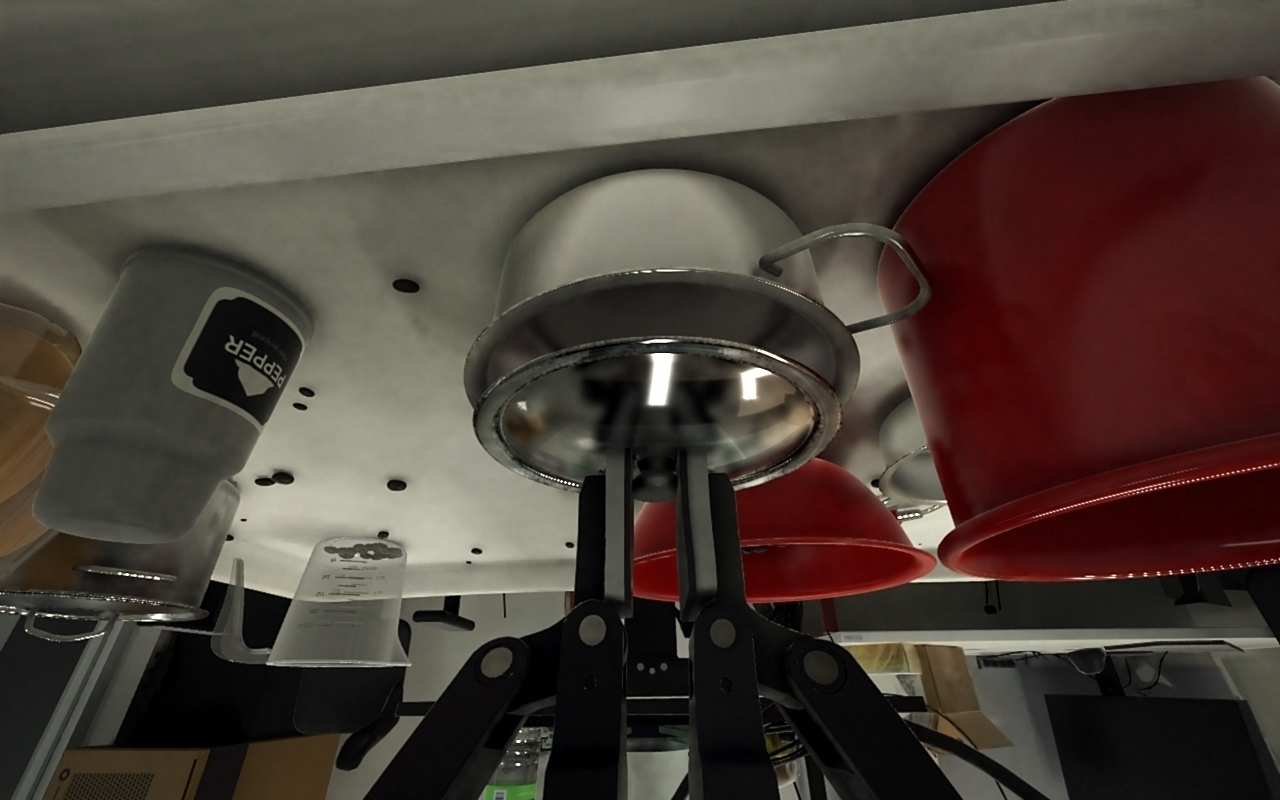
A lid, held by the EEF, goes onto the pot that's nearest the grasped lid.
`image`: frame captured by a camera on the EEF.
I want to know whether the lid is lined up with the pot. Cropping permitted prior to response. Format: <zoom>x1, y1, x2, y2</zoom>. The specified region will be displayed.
<zoom>360, 0, 1060, 700</zoom>
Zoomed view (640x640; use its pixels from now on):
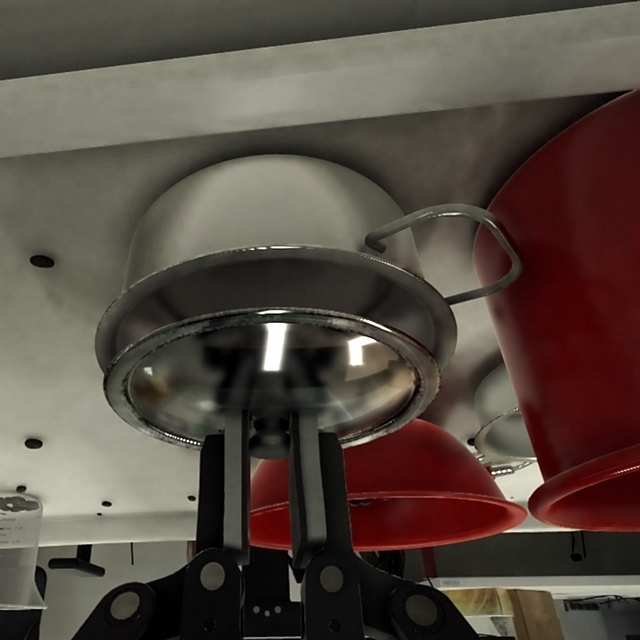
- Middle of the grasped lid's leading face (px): (270, 397)
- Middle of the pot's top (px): (274, 370)
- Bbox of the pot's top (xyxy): [94, 244, 457, 433]
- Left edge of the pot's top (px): (103, 375)
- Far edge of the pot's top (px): (275, 433)
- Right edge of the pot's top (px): (449, 364)
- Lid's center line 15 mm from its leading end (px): (271, 445)
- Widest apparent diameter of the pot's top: 364 px
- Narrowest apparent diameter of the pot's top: 188 px
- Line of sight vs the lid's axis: 65°
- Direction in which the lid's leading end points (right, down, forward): [-0.01, -0.87, 0.49]
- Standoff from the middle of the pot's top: 4.2 mm
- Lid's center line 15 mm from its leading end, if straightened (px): (271, 445)
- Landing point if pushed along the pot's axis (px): (269, 385)
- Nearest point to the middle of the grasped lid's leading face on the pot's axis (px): (274, 383)
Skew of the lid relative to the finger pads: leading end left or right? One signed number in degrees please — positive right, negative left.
-1
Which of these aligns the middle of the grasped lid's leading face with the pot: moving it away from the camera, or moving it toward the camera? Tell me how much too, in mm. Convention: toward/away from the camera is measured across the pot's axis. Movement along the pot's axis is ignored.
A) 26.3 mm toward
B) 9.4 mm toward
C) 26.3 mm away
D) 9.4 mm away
B
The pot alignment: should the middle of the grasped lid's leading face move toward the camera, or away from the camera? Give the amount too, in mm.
Toward, 9.4 mm
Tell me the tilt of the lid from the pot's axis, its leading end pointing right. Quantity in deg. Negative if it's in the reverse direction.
0
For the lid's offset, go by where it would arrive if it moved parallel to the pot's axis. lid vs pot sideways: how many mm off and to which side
1.5 mm, left
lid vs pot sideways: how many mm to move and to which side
1.5 mm, right
